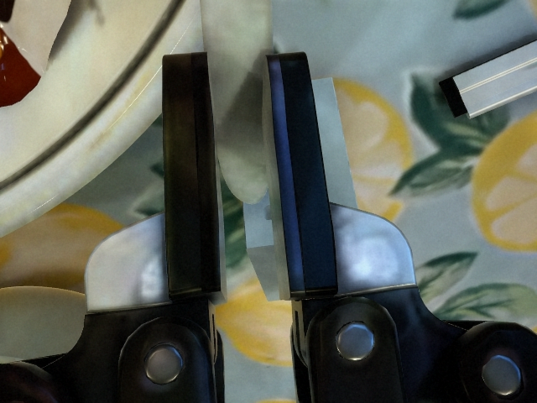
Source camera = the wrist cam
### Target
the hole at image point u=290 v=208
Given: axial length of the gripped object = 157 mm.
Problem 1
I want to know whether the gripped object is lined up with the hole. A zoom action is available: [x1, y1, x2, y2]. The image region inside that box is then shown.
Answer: [130, 60, 330, 260]
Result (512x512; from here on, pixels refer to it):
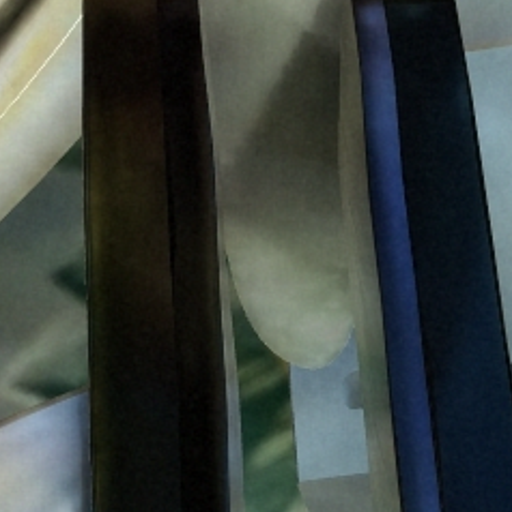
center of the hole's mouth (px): x=412, y=380
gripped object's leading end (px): x=310, y=363
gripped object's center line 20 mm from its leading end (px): x=300, y=260
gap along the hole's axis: 6.5 mm
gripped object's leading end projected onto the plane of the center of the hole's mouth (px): x=319, y=390
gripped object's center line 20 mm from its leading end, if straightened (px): x=278, y=263
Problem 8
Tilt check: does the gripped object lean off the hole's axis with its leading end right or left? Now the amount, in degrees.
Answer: left, 5°
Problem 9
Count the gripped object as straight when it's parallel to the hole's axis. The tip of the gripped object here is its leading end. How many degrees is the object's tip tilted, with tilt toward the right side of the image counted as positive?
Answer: -5°
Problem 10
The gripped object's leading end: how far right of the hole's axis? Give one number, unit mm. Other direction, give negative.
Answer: -9.8
